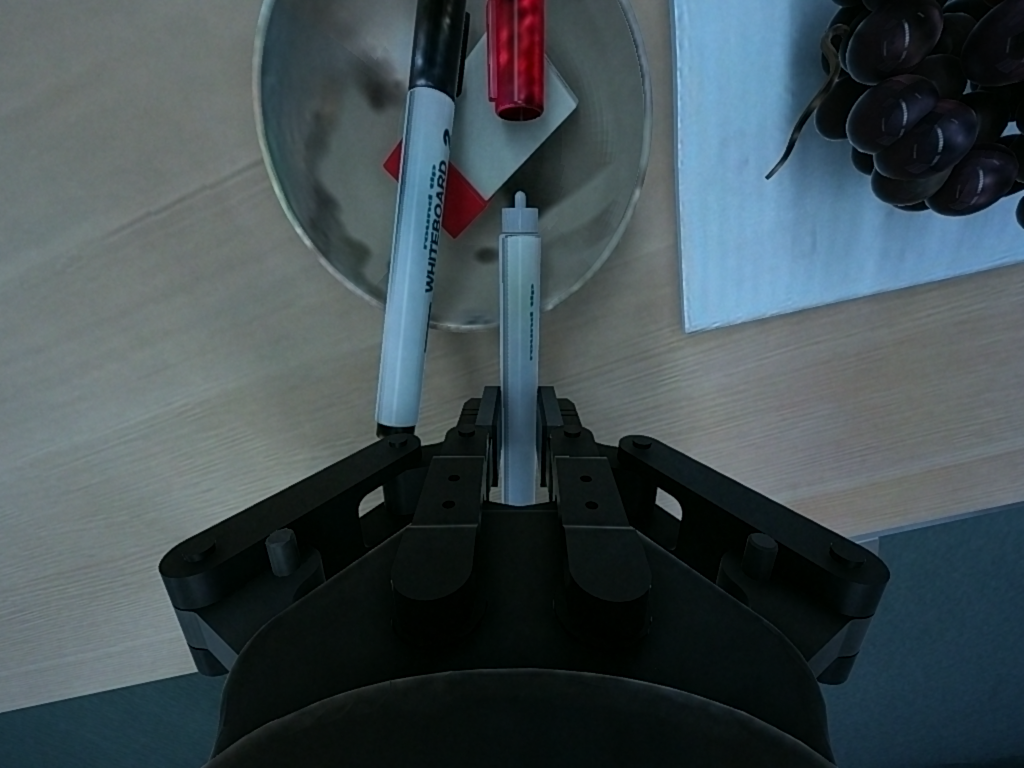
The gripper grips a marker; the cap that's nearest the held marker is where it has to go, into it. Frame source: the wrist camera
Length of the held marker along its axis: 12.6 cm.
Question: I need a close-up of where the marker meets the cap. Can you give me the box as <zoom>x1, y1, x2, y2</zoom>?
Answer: <zoom>390, 70, 670, 350</zoom>
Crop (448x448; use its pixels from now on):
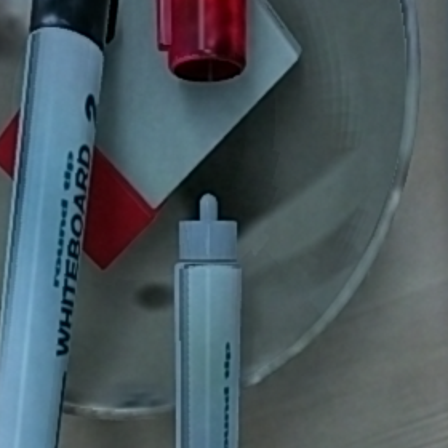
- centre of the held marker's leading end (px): [208, 194]
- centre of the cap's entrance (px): [207, 71]
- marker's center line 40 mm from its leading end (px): [207, 396]
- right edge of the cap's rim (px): [240, 70]
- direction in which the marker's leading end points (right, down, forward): [0.00, -0.94, -0.35]
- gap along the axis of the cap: 21.7 mm
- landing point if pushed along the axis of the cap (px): [207, 67]
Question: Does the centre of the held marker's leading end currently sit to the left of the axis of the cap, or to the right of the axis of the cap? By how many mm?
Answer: right, 0.1 mm
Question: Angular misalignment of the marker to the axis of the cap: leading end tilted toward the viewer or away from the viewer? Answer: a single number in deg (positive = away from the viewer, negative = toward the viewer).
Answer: -4.0
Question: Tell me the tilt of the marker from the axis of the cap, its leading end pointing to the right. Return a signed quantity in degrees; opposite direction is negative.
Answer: +0.8
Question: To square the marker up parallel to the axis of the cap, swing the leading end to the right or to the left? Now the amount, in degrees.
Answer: left, 0.8 degrees
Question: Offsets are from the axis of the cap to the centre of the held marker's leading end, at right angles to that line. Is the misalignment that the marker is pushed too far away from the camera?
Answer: No
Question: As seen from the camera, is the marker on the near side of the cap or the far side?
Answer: near
